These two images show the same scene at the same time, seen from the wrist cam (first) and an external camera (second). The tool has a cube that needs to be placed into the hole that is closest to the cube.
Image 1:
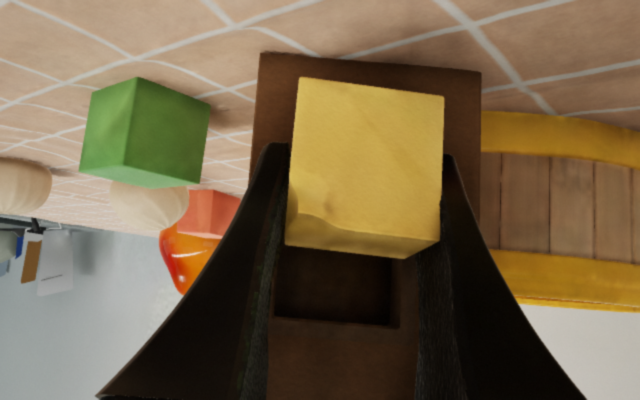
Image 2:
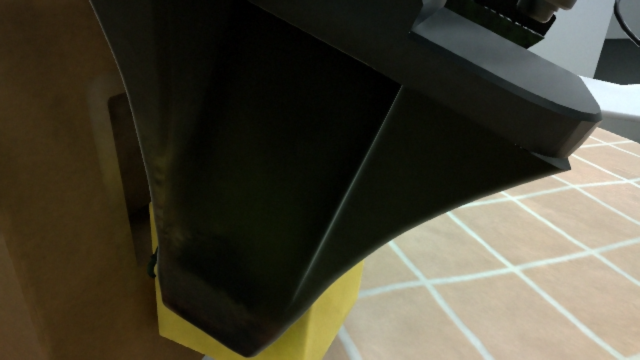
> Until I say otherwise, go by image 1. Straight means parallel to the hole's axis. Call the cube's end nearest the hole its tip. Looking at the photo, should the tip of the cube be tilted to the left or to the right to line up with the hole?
To the right.
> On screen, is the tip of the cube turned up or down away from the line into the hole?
down
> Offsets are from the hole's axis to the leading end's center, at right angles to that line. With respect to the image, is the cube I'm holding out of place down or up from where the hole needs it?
up
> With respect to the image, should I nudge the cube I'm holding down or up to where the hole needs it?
down
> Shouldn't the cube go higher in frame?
No
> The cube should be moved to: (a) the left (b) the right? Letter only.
a
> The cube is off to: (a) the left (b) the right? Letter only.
b
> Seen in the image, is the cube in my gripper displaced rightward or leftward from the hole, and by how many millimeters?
Rightward, 2.6 mm
